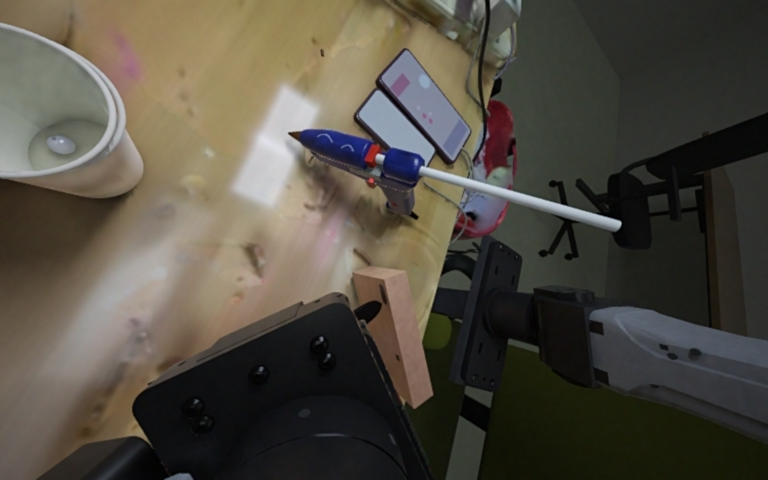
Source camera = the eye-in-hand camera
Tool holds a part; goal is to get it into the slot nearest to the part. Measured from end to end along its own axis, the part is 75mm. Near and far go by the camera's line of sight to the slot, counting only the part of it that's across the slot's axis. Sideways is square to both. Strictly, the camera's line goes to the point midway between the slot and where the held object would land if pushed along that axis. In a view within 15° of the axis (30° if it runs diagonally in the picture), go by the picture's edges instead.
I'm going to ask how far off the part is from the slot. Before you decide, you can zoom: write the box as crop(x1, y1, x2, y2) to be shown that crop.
crop(330, 250, 430, 350)
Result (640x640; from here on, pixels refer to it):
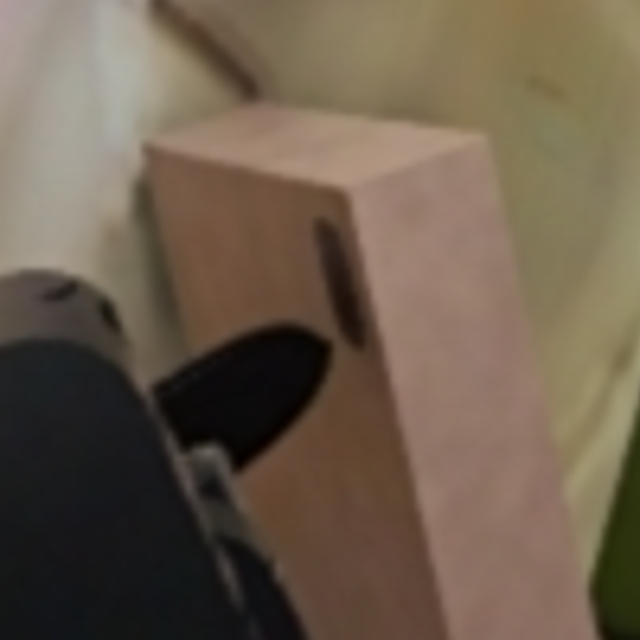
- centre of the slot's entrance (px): (339, 284)
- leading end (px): (322, 342)
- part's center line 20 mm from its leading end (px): (197, 425)
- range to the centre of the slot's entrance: 21.4 cm
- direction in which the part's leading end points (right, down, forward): [0.76, -0.37, 0.53]
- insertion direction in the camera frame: [0.83, -0.24, 0.50]
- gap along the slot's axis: 7 mm
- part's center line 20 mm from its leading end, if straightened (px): (186, 401)
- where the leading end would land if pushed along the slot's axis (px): (364, 323)

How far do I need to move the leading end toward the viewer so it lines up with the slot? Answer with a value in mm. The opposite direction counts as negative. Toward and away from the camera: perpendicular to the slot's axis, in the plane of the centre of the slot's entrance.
-3

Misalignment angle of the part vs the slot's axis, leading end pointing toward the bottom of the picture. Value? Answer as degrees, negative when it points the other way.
-9.2

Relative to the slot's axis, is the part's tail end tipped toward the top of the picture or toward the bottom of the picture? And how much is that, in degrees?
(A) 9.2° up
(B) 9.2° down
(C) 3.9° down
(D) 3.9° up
B
